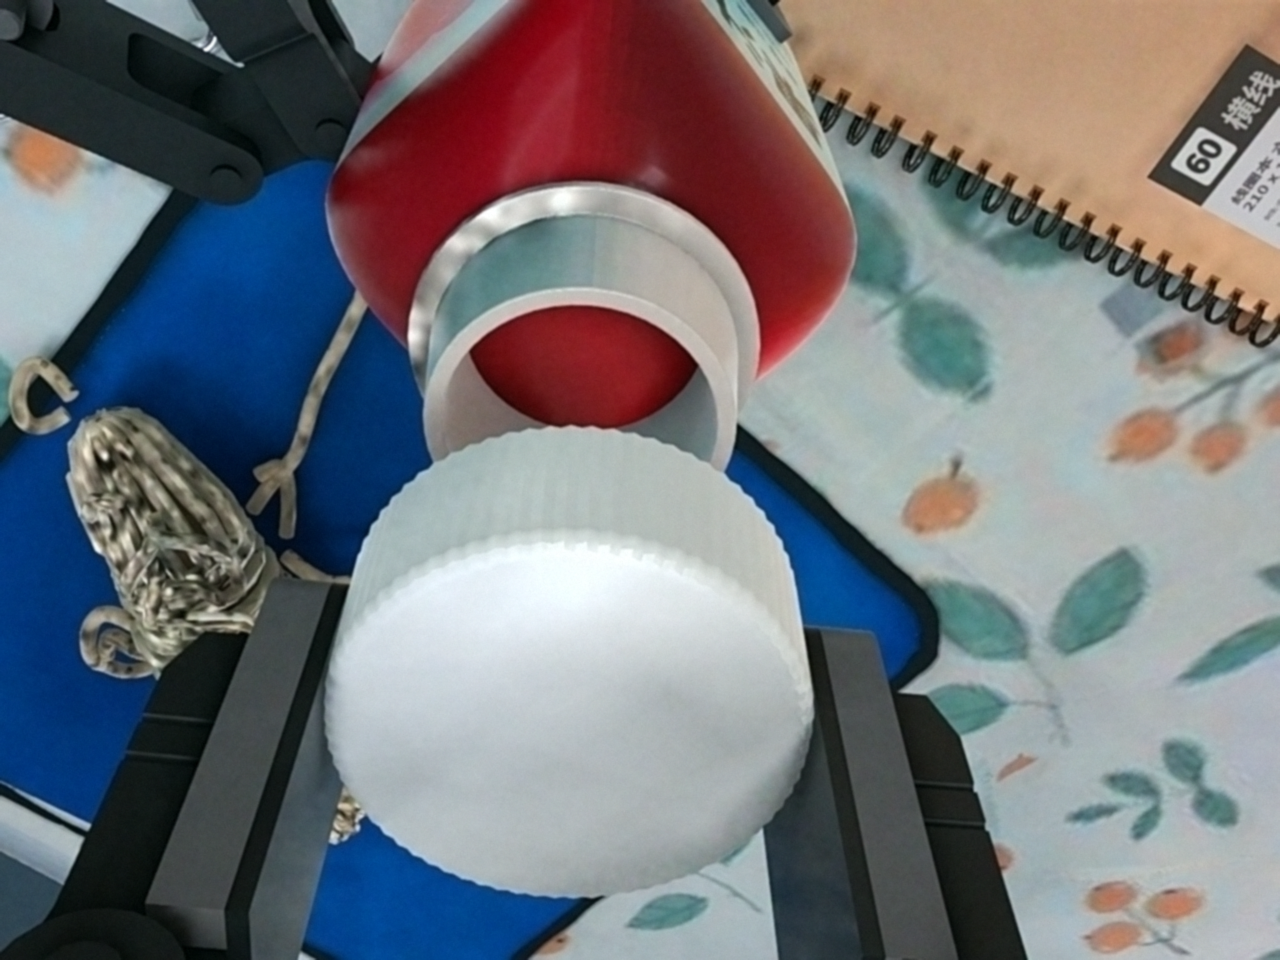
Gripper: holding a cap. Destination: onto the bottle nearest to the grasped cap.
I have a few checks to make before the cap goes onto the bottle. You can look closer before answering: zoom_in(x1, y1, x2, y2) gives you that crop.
zoom_in(160, 170, 850, 860)
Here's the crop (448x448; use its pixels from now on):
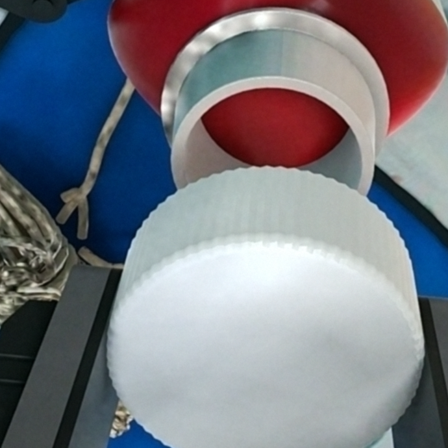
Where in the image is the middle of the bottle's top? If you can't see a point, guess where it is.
(272, 168)
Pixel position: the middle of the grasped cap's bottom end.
(269, 288)
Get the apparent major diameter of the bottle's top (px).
204
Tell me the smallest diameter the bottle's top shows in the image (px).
171
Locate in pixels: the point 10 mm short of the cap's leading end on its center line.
(267, 335)
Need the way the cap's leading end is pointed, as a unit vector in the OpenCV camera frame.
[-0.01, -0.54, 0.84]
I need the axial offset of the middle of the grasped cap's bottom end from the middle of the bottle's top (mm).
24.2
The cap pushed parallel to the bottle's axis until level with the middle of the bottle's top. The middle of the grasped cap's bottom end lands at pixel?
(275, 193)
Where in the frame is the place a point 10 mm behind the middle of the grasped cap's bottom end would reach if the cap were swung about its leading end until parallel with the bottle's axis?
(266, 337)
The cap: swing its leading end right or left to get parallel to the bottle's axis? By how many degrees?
0.5° right
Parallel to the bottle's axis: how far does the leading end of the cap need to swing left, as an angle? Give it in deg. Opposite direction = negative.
-0.5
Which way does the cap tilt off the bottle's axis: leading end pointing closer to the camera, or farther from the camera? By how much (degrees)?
1.9° farther
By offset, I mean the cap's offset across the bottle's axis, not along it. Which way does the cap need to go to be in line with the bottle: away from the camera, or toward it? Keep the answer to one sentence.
It needs to go toward the camera.
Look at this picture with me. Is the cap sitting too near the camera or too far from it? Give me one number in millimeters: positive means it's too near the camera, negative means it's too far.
-4.9 mm
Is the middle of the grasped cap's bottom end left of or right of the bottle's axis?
Right
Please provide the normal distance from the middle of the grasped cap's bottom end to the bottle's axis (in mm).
5.0
